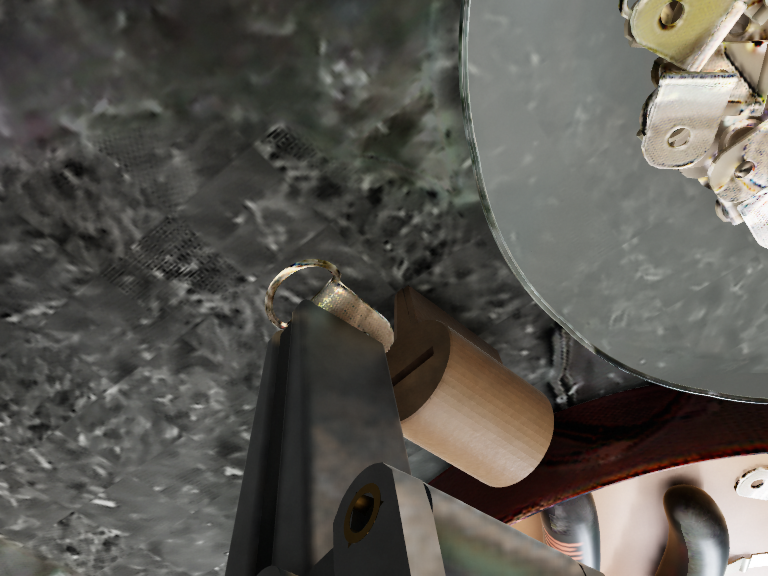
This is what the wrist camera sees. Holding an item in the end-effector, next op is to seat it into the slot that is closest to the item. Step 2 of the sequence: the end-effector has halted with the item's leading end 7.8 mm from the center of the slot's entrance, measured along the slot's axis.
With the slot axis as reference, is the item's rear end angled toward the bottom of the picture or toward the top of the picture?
Up
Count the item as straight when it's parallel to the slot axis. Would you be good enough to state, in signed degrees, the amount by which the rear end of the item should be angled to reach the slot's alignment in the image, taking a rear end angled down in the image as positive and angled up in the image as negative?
+5°
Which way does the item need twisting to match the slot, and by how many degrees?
Clockwise, 12°
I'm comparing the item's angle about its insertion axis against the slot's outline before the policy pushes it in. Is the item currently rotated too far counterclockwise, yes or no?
Yes.
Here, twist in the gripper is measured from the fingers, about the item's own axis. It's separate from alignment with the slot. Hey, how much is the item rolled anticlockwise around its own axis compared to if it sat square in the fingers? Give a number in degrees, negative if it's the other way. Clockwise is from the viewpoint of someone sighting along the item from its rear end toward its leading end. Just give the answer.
6
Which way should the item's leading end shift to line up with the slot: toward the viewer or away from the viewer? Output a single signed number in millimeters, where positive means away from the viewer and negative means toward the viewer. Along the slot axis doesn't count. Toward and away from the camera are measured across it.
0.2
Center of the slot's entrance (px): (408, 370)
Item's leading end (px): (381, 356)
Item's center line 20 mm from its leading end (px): (314, 304)
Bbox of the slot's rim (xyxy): [383, 345, 434, 393]
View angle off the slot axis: 58°
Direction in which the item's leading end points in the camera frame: [0.70, 0.59, 0.41]
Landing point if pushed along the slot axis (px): (407, 372)
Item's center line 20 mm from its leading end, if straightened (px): (310, 311)
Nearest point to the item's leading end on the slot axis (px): (382, 353)
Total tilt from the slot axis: 5°
